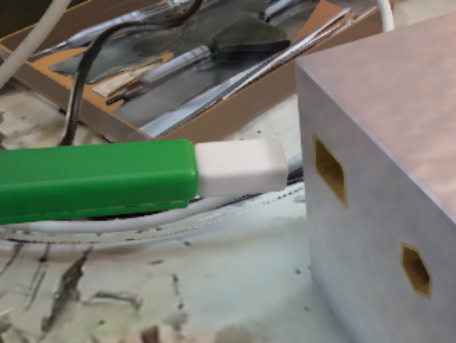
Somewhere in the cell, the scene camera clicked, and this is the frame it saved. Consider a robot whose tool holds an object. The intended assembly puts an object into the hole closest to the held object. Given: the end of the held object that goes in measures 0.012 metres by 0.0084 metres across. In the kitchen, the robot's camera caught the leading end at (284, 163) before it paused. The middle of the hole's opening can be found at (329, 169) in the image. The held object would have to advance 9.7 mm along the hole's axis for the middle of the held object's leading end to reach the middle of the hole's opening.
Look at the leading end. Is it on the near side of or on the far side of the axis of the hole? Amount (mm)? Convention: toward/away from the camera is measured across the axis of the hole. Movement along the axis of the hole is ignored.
3 mm to the near side
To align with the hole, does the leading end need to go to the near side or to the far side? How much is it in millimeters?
3 mm to the far side
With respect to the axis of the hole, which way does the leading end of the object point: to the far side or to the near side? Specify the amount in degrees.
5 deg to the near side
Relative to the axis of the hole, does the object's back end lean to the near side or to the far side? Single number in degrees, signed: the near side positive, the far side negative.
-5
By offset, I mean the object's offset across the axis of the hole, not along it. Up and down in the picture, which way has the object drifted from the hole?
Up
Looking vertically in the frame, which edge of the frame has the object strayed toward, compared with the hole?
The top edge
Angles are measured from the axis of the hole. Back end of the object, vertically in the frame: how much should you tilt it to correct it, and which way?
14°, down
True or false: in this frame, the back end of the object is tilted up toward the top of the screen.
True
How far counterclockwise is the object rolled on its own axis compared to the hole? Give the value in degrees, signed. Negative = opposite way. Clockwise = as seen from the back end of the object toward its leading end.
-7
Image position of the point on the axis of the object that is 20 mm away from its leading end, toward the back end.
(180, 172)
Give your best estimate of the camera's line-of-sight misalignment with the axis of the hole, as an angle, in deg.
70
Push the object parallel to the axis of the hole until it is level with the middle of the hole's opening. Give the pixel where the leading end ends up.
(328, 148)
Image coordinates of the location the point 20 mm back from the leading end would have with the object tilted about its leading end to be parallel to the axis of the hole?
(187, 197)
